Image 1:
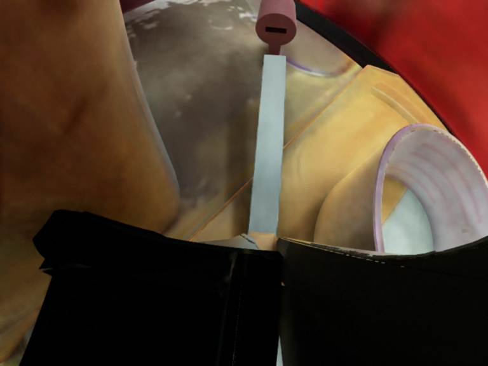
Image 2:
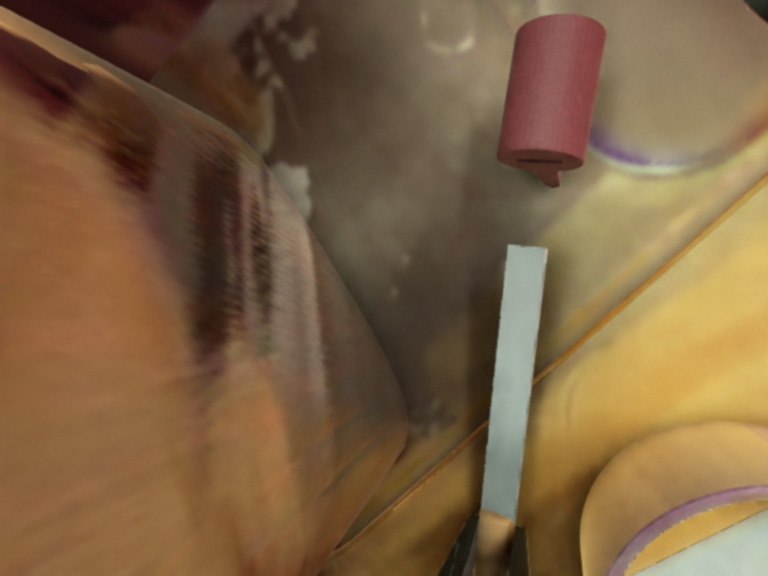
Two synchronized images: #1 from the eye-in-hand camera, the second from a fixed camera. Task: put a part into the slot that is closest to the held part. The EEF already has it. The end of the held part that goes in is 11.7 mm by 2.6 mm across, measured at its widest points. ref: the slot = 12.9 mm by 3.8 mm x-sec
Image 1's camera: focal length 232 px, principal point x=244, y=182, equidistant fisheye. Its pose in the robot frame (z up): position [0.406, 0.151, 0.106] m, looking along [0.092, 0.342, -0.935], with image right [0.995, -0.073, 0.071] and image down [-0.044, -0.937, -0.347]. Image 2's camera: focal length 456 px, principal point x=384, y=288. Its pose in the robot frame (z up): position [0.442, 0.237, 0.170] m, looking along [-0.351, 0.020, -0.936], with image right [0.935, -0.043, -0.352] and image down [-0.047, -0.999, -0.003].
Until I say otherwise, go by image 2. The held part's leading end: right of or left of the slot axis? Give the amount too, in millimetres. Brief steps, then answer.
Leading end at x=527, y=245, slot at x=538, y=161
Gap along the axis ≈ 24.6 mm
Pushed straight in, it lands at x=541, y=163
Its miss has a component of 3.0 px right
Scale that way ≈ 3.56 px/mm
Offset = 3.0 / 3.56 = 0.8 mm
Final answer: right, 0.8 mm

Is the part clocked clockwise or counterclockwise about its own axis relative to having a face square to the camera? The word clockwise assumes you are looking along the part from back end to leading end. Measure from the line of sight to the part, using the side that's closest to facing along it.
counterclockwise

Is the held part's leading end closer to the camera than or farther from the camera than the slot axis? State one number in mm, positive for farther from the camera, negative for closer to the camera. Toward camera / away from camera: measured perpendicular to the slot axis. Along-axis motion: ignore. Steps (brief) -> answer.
Image 2: leading end at x=527, y=245, slot at x=538, y=161
Image 1: leading end at x=274, y=56, slot at x=275, y=30
Let g be the gap along the axis, d the offset away from image 2's camera, and s the offset to the right in image 2
s ≈ 0.8 mm
In image 2 it looks 24.3 mm out along the axis: 0.97 g + 0.25 d = 24.3
In image 1 it looks 14.5 mm out along the axis: 0.51 g + 0.85 d + 0.15 s = 14.5
Solving: g = 24.5 mm, d = 2.2 mm
Final answer: 2.2

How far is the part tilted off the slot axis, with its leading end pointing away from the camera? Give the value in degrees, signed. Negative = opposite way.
-9

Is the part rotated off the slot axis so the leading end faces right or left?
left

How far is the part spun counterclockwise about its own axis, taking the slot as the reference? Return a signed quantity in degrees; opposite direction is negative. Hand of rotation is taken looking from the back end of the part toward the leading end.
2
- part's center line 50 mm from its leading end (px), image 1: x=269, y=141
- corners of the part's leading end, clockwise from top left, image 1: x=263, y=54, x=285, y=55, x=285, y=58, x=263, y=57
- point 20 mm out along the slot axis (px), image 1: x=274, y=48
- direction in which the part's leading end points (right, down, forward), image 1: [0.10, -0.97, 0.20]
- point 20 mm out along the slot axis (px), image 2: x=527, y=229
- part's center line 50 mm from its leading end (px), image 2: x=509, y=402
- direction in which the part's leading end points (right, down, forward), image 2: [0.06, -0.98, -0.19]
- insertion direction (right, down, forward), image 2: [0.15, -0.99, -0.05]
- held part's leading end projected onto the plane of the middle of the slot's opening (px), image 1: x=276, y=33

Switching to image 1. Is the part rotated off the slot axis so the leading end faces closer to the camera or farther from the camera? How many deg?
closer, 9°

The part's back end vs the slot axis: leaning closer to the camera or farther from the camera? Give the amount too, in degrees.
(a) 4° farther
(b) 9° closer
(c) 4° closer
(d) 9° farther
d
